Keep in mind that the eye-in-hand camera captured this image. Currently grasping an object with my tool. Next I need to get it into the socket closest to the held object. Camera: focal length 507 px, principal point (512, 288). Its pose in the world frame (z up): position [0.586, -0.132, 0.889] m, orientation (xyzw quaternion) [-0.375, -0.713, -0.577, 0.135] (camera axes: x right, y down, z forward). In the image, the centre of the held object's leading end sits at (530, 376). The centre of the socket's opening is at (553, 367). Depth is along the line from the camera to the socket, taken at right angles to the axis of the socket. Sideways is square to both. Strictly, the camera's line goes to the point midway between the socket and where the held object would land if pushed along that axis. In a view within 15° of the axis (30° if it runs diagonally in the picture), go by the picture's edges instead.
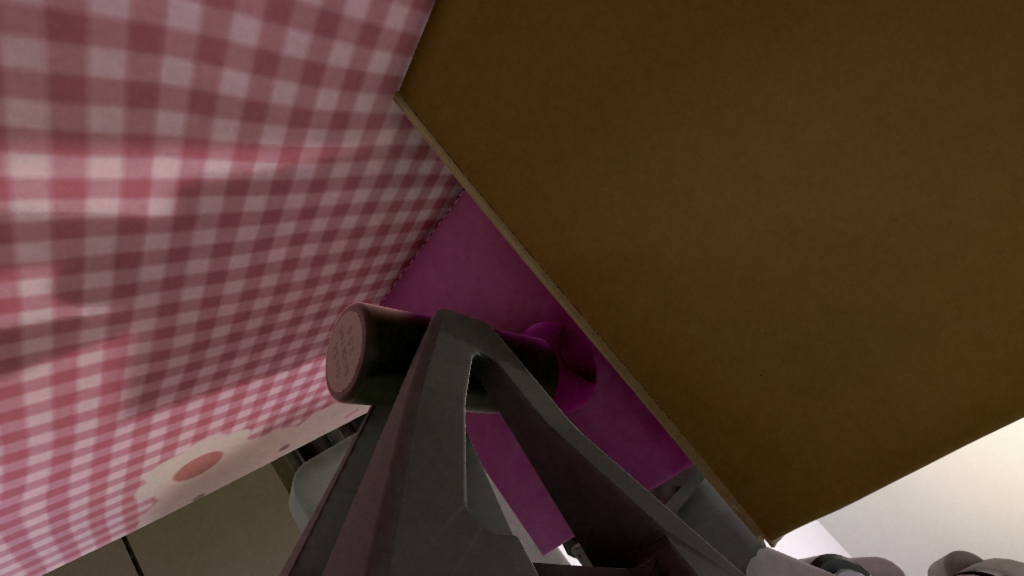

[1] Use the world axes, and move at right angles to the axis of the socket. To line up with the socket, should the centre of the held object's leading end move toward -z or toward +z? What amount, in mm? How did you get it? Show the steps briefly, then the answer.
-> Move toward the bottom of the picture ≈ 0.8 mm, along [0.23, 0.07, 0.97]
Move away from the viewer ≈ -4.1 mm, along [0.93, 0.27, -0.24]
z: 0.8 × 0.97 + -4.1 × -0.24 = 1.8 mm
So: 1.8 mm +z

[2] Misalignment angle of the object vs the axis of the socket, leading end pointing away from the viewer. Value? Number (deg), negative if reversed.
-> -5

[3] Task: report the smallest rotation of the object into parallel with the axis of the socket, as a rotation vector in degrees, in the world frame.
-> [-25, -7, 2]

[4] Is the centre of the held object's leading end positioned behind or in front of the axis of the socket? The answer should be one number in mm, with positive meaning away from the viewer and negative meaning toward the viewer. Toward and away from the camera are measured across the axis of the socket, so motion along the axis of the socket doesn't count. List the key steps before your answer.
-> Leading end at (530, 376), socket at (553, 367)
Gap along the axis ≈ 5.4 mm
Pushed straight in, it lands at (540, 370)
Its miss has a component of 12.2 px away from the viewer
Scale that way ≈ 2.95 px/mm
Offset = 12.2 / 2.95 = 4.1 mm
So: +4.1

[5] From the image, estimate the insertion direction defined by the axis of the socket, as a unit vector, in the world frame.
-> [-0.27, 0.96, 0.00]

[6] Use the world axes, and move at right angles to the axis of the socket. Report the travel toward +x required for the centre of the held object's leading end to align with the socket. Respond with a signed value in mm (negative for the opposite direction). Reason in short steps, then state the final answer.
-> Move toward the bottom of the picture ≈ 0.8 mm, along [0.23, 0.07, 0.97]
Move away from the viewer ≈ -4.1 mm, along [0.93, 0.27, -0.24]
x: 0.8 × 0.23 + -4.1 × 0.93 = -3.6 mm
So: -3.6

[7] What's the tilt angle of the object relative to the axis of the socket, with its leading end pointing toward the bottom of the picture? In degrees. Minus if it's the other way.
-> +25

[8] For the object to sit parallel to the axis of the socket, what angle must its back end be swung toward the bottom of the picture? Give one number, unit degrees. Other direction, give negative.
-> +25
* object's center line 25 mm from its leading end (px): (455, 366)
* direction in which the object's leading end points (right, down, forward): [0.75, 0.21, 0.63]
